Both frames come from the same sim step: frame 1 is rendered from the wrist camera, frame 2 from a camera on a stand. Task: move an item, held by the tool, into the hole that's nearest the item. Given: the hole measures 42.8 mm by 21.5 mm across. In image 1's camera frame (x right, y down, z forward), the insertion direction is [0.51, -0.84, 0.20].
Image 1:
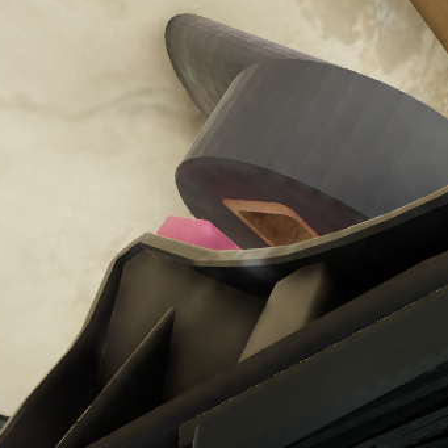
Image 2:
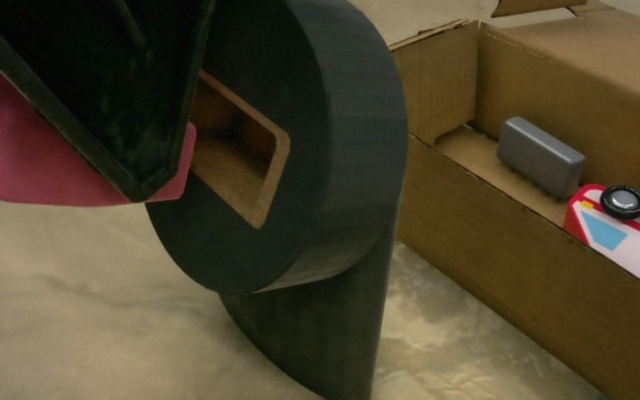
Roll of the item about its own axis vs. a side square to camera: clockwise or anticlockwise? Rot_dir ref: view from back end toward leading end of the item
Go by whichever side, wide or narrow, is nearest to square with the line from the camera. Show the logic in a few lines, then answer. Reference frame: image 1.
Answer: Across its leading end, its midline runs from (187, 214) to (301, 313)
Square to the camera, that would run from (174, 219) to (321, 315)
So it's rolled about 32° clockwise
=> Clockwise
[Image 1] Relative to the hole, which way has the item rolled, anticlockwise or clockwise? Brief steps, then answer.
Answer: Across its leading end, its midline runs from (187, 214) to (301, 313)
Matched to the hole, that would run from (188, 215) to (300, 312)
So it's rolled about 2° anticlockwise
=> Anticlockwise
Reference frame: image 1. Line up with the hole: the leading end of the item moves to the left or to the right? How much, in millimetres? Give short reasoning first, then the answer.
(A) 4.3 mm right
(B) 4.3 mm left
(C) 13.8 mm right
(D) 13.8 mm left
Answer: Leading end at (248, 267), hole at (316, 263)
Gap along the axis ≈ 10.7 mm
Pushed straight in, it lands at (270, 230)
Its miss has a component of 56.9 px to the left
Scale that way ≈ 4.13 px/mm
Offset = 56.9 / 4.13 = 13.8 mm
=> C
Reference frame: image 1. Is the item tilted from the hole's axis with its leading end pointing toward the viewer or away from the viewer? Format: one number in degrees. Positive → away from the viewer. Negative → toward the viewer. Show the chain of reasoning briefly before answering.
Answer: Leading end at (248, 267)
10 mm back along its center line: (225, 302)
If it were straight, that would be at (226, 302)
The difference has a component of 0.2 px away from the viewer
At about 0.83 px/mm, that's 0.2 / 0.83 = 0.2 mm
Its back end leans asin(0.2 / 10) = 1° that way, so its leading end points toward the viewer
=> -1
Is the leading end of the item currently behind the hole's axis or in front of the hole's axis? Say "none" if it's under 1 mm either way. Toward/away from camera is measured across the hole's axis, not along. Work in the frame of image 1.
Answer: In front
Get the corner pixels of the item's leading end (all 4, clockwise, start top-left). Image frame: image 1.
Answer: (166, 211), (210, 218), (326, 321), (278, 306)
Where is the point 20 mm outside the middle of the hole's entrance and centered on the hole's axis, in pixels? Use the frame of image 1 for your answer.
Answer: (276, 332)
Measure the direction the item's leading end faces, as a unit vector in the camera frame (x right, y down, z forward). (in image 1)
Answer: [0.54, -0.83, 0.17]
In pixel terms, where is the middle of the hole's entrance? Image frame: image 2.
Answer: (216, 137)
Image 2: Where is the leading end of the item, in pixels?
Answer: (150, 128)
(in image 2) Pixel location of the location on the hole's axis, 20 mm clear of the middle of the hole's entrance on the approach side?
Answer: (149, 136)
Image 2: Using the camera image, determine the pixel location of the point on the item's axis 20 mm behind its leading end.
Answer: (77, 130)
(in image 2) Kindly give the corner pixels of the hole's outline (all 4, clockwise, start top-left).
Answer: (184, 64), (279, 138), (252, 216), (164, 136)
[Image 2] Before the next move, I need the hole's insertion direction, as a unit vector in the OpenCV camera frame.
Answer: [0.70, -0.06, 0.71]
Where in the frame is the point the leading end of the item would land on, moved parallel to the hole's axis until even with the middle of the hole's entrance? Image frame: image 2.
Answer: (184, 129)
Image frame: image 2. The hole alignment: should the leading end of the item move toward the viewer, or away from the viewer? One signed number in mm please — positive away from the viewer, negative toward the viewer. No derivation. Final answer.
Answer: -14.3
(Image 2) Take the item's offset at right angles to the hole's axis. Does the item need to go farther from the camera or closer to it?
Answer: Closer to the camera, by 14.3 mm.
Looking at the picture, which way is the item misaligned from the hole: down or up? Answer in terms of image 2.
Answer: Up
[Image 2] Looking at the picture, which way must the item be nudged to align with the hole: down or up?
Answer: Down
